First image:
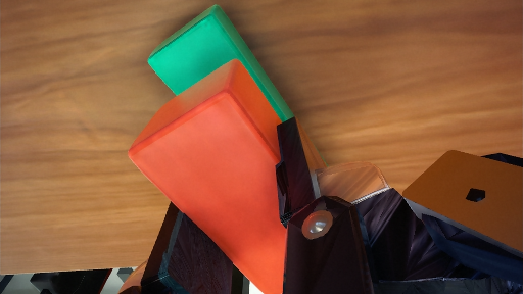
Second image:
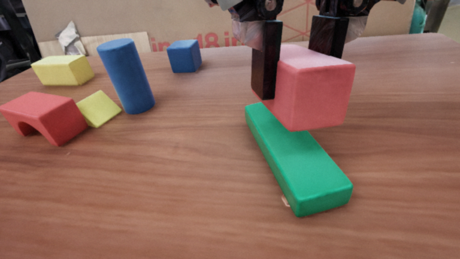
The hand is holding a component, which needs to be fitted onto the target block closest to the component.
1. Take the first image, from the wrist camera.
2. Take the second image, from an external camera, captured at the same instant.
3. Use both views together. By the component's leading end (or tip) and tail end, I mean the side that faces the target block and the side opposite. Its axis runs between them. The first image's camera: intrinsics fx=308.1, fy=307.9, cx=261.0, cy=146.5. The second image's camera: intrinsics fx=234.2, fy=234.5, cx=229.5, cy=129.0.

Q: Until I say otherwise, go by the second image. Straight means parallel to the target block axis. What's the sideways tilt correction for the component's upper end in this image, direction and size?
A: Left, 4°
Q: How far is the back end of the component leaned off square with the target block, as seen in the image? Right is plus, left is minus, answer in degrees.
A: 4°
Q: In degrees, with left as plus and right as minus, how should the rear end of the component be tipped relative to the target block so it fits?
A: +4°
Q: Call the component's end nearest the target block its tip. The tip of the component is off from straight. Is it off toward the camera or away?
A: toward
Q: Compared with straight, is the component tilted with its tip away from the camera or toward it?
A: It's tilted with its tip toward the camera.
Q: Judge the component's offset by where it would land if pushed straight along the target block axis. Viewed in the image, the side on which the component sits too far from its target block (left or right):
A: Right
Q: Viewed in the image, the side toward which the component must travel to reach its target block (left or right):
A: Left
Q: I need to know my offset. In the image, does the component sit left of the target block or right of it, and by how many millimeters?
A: Right of it, 1 mm
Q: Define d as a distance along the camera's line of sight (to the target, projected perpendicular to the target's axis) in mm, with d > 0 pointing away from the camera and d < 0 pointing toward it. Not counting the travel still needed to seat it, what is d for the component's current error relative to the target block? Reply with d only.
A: 6
